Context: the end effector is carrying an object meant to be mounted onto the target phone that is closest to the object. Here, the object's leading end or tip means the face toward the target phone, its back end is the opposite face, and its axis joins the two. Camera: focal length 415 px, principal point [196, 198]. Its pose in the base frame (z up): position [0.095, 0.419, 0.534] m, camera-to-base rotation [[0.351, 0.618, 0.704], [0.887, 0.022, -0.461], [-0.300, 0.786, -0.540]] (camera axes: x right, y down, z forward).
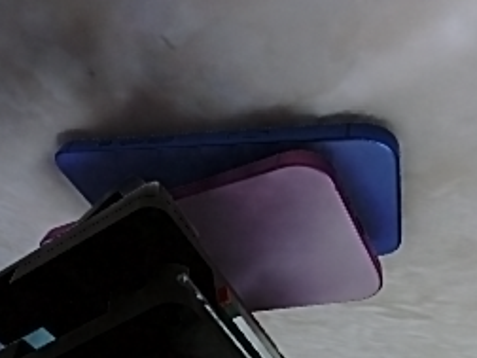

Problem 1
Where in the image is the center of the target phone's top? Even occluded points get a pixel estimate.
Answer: [212, 203]
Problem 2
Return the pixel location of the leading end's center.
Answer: [192, 253]
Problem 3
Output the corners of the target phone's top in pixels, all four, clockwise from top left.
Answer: [41, 151], [399, 135], [400, 260], [117, 237]
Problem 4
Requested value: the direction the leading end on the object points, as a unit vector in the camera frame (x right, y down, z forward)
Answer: [0.27, -0.65, 0.71]
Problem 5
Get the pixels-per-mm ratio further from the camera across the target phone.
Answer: 1.2
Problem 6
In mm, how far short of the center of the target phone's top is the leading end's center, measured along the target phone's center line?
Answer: 18.1 mm
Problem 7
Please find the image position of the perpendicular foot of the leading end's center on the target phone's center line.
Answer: [200, 238]
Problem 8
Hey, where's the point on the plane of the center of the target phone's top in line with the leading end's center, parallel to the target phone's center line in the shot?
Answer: [204, 220]
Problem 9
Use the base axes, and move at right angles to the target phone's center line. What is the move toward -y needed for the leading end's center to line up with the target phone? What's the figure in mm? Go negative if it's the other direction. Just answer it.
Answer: -9.3
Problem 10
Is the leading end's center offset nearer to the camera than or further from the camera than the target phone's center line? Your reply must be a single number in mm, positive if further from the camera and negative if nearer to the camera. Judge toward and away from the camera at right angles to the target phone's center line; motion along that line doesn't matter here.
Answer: 16.7
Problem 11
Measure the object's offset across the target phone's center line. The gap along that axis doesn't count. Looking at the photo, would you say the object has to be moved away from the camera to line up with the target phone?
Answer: No
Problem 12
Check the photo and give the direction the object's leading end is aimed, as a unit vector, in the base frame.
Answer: [0.20, -0.10, -0.98]
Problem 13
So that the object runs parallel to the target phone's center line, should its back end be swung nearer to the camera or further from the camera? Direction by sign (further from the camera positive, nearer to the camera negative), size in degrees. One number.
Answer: 12.8
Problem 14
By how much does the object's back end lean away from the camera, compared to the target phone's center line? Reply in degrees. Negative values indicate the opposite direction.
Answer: -12.8
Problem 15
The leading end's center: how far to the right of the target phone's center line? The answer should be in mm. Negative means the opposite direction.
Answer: -1.0
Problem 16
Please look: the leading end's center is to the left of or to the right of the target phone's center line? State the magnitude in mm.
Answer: 1.0 mm left
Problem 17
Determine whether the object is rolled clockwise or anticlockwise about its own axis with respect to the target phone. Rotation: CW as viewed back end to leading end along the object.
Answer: anticlockwise
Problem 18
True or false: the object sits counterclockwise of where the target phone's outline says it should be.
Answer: True.
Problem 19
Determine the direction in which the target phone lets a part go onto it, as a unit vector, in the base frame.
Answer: [0.00, 0.00, -1.00]
